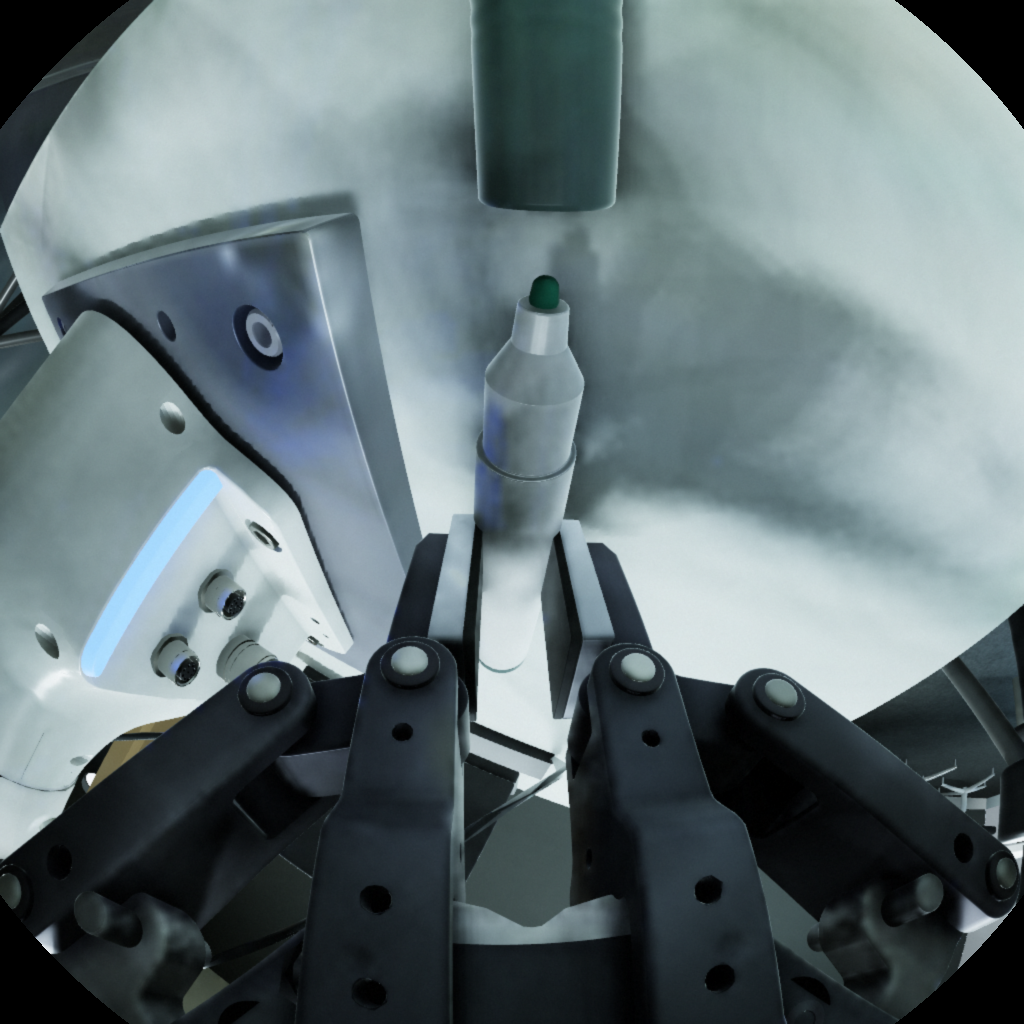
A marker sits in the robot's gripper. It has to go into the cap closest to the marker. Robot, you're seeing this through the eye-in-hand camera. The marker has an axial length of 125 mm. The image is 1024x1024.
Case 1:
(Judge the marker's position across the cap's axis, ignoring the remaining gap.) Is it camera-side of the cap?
Yes.

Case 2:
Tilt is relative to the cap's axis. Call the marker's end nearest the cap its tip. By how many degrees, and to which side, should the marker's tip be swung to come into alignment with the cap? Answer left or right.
5 degrees, left

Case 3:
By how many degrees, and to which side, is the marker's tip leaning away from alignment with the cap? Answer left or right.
5 degrees, right

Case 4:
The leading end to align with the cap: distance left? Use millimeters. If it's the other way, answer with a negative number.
0.2

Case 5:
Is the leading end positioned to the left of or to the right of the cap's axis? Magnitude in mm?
Right, 0.2 mm

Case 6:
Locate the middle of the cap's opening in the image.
(546, 200)

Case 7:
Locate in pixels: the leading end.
(546, 276)

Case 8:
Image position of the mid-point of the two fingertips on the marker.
(515, 553)

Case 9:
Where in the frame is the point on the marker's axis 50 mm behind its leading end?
(517, 518)

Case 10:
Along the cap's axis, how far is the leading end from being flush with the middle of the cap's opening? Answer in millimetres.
10.0 mm

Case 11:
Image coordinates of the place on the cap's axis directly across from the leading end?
(545, 270)

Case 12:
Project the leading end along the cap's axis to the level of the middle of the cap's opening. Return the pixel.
(548, 203)

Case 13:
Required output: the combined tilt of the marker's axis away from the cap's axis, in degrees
5 deg
